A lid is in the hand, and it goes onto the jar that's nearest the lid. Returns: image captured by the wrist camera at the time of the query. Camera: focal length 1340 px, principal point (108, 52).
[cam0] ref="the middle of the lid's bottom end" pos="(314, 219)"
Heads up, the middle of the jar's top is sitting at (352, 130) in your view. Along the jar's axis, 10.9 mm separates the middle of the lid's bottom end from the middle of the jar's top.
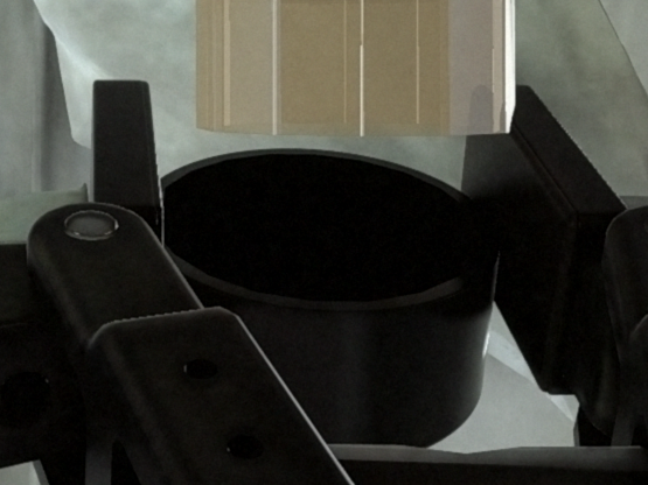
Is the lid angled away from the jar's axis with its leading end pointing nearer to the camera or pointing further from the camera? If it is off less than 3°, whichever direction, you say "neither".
Nearer

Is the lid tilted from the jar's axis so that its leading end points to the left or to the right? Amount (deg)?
Right, 3°

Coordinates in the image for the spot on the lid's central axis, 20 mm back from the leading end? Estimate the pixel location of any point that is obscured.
(304, 360)

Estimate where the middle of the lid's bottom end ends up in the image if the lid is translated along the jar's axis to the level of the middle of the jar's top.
(314, 130)

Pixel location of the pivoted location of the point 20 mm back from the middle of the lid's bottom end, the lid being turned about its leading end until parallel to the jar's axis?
(312, 382)
